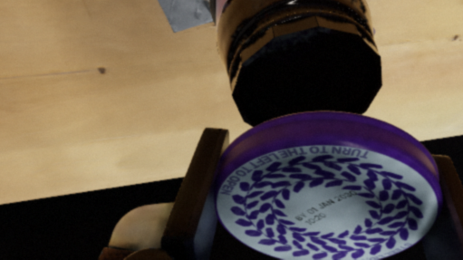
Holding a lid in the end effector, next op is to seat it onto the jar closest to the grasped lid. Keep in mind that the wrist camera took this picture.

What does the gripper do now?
Swing the lid's back end 13° to the right and 5° away from the viewer, pivoting on its leading end. Move the lid 3 mm to the right and 1 mm away from the viewer. Then slide it straight on.
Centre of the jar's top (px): (310, 90)
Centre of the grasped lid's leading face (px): (327, 187)
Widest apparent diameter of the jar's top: 152 px
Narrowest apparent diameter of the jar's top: 107 px
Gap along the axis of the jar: 42 mm
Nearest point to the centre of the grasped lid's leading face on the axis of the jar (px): (335, 185)
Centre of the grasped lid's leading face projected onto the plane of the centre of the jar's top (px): (303, 91)
